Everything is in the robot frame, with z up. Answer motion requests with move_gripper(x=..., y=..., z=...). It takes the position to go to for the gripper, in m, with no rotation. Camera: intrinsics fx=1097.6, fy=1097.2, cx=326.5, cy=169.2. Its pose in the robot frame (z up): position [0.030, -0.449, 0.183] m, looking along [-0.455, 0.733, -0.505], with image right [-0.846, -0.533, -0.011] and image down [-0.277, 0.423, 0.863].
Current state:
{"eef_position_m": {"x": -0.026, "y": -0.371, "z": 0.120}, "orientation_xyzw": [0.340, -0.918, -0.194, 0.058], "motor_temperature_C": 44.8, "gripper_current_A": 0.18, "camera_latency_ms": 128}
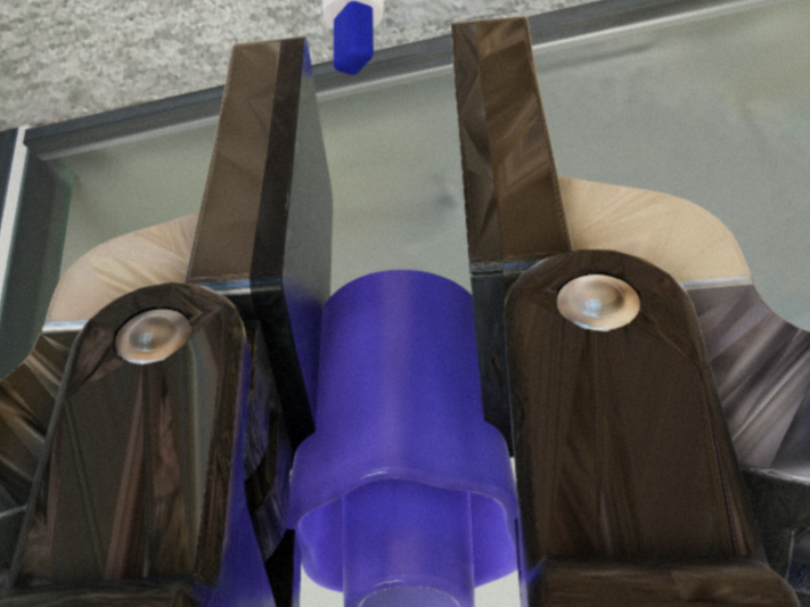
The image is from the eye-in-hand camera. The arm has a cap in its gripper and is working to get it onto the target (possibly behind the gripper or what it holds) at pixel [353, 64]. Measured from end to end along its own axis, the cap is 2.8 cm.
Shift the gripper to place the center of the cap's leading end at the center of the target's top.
move_gripper(x=-0.024, y=-0.366, z=0.088)

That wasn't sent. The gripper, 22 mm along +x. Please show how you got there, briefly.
Now at {"x": -0.026, "y": -0.371, "z": 0.120}
Move by {"x": 0.022, "y": 0.000, "z": 0.000}
x: -0.026 + 0.022 = -0.004
y: -0.371 + 0.000 = -0.371
z: 0.120 + 0.000 = 0.120
=> move_gripper(x=-0.004, y=-0.371, z=0.120)
